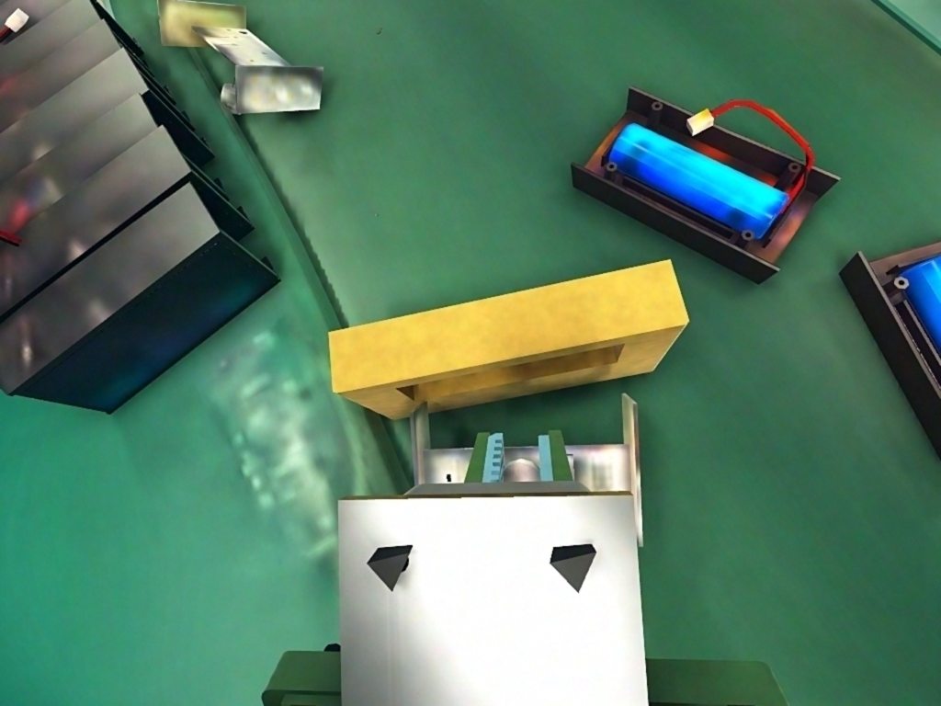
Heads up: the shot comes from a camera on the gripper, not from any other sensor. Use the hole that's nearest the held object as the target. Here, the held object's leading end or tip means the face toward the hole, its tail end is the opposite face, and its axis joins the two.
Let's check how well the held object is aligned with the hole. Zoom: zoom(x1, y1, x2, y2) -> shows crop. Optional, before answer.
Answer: zoom(340, 240, 710, 610)
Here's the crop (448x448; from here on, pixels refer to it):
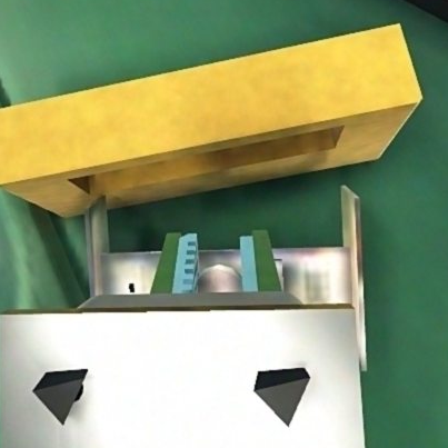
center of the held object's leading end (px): [218, 196]
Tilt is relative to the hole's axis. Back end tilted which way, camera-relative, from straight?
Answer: Away from the camera.
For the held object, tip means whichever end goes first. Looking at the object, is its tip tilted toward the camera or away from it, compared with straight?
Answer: toward
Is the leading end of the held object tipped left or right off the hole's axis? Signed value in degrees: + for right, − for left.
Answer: +7.2
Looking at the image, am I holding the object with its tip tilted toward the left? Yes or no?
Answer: No
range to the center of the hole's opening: 16.2 cm
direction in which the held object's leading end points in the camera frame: [-0.06, -1.00, -0.06]
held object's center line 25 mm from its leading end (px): [223, 287]
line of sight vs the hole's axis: 75.7 degrees
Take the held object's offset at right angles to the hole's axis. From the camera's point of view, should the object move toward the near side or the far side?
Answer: Toward the near side.
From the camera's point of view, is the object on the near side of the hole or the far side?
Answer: The far side.
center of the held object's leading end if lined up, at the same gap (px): [211, 195]
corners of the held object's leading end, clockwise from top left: [84, 208], [101, 195], [345, 185], [359, 198]
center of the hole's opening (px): [206, 163]
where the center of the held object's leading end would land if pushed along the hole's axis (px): [212, 165]
